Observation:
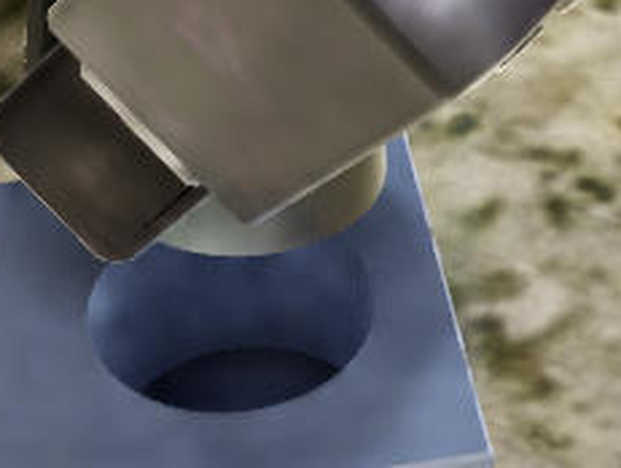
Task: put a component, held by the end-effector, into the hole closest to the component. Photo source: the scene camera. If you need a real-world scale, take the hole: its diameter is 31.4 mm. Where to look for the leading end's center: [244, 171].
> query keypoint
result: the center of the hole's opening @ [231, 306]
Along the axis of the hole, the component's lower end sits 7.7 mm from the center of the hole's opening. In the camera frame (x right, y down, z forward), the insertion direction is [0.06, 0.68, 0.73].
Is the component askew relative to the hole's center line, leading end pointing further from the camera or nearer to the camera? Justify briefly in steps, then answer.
Leading end at [244, 171]
10 mm back along its center line: [240, 95]
If it were straight, that would be at [237, 103]
The difference has a component of 7.8 px further from the camera
At about 6.17 px/mm, that's 7.8 / 6.17 = 1.3 mm
Its back end leans asin(1.3 / 10) = 7° that way, so its leading end points nearer to the camera
=> nearer

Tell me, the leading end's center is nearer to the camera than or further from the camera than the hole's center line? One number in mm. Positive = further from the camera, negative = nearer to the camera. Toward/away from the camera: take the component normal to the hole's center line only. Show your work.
Leading end at [244, 171], hole at [231, 306]
Gap along the axis ≈ 7.7 mm
Pushed straight in, it lands at [250, 223]
Its miss has a component of 80.9 px further from the camera
Scale that way ≈ 6.35 px/mm
Offset = 80.9 / 6.35 = 12.7 mm
=> +12.7

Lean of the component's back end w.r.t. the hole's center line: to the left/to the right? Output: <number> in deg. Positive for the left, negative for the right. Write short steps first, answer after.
Leading end at [244, 171]
10 mm back along its center line: [240, 95]
If it were straight, that would be at [237, 103]
The difference has a component of 4.5 px to the right
At about 9.34 px/mm, that's 4.5 / 9.34 = 0.5 mm
Its back end leans asin(0.5 / 10) = 3° that way, so its leading end points to the left
=> -3

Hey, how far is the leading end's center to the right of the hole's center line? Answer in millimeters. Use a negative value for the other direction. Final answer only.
+3.1

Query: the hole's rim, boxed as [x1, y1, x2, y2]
[87, 207, 375, 412]

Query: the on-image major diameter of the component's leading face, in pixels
282 px

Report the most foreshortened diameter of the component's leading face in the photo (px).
162 px
